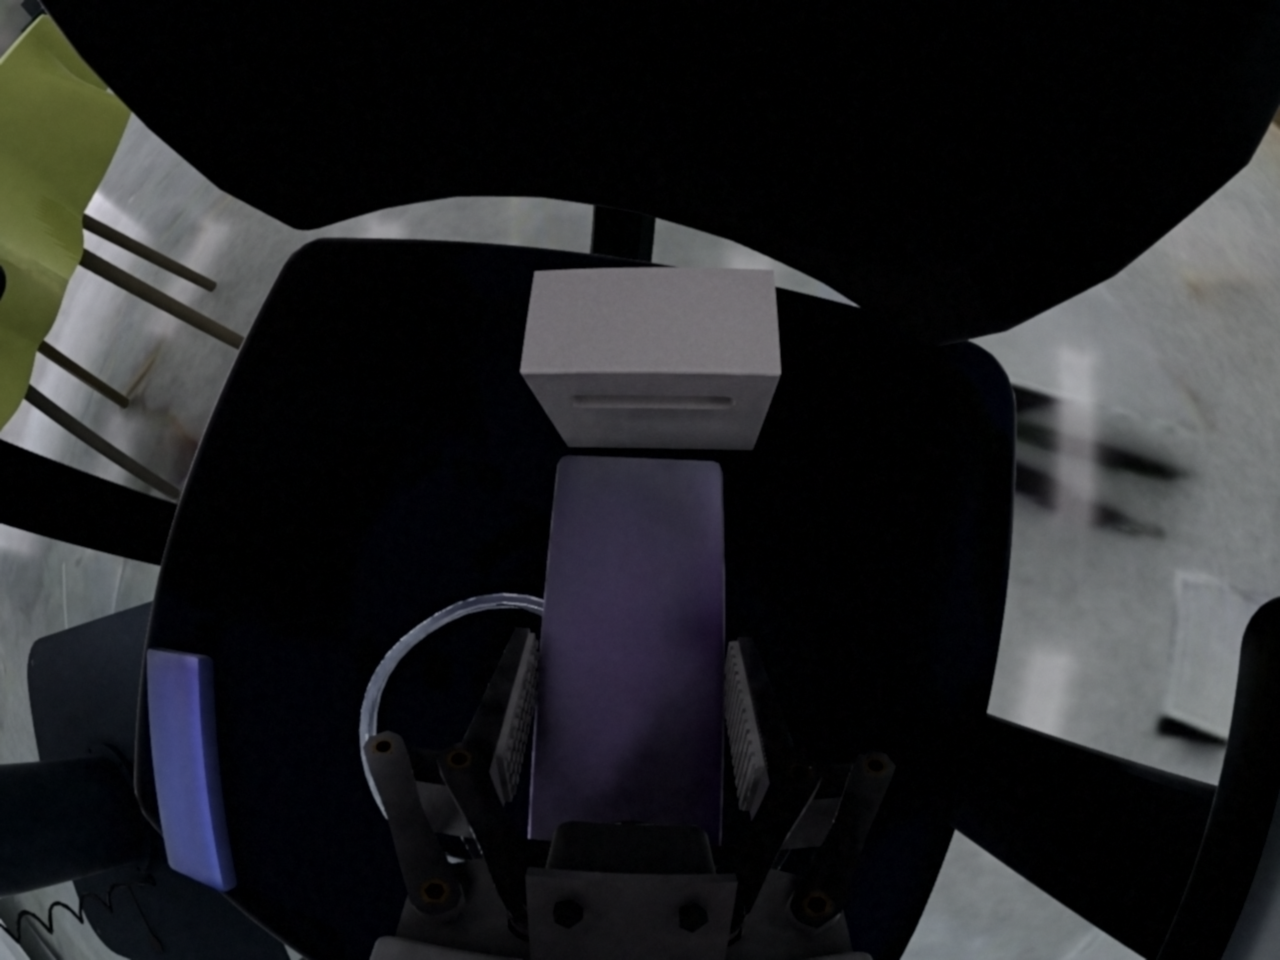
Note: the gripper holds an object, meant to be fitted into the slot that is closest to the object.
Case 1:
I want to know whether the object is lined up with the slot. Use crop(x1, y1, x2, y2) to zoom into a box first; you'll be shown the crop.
crop(340, 310, 990, 960)
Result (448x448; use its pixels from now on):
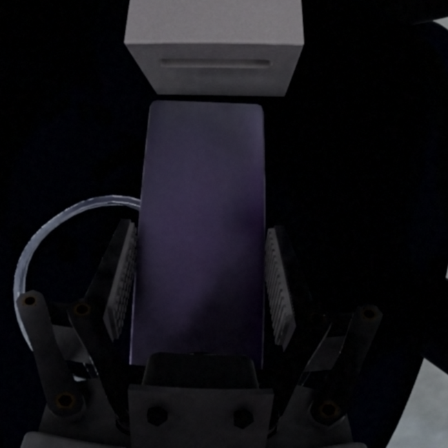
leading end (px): (207, 104)
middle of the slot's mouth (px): (213, 63)
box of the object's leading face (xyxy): [153, 98, 261, 109]
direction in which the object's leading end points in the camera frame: [0.04, -0.90, 0.43]
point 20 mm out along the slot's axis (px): (212, 98)
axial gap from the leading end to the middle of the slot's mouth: 20.2 mm
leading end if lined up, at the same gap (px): (212, 98)
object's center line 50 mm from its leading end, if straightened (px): (203, 193)
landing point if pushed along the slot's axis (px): (208, 70)
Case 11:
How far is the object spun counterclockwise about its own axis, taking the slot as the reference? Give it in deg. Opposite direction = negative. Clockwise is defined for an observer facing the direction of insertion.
-5
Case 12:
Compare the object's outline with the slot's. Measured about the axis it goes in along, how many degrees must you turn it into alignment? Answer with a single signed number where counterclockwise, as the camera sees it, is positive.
+5 degrees
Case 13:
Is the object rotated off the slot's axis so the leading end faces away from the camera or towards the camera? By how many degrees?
away, 11°
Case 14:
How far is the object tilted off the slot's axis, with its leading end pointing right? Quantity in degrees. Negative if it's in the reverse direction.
0
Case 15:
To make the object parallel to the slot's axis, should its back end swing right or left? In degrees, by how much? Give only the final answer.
0°
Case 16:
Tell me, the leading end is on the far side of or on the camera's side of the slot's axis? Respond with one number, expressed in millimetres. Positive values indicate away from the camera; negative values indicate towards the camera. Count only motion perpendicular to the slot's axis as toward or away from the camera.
11.1
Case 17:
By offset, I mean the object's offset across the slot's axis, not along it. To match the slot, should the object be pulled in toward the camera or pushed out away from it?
Pulled in
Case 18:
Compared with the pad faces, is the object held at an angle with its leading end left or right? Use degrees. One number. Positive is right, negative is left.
0
